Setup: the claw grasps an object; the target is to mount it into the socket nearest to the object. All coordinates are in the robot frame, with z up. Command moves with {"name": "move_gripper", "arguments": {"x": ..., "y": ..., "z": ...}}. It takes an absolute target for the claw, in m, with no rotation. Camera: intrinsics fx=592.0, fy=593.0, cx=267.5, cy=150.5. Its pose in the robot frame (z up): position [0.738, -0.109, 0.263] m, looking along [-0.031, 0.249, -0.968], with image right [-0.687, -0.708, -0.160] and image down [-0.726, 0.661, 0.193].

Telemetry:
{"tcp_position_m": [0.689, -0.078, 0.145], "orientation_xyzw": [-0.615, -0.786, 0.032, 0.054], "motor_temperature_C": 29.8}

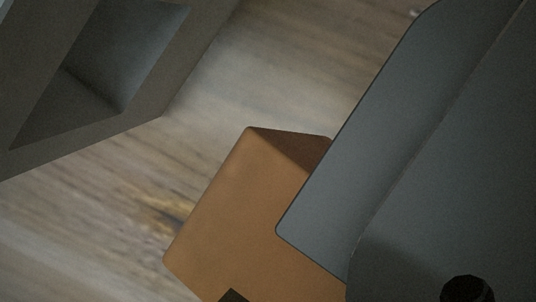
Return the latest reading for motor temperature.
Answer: 29.8 C
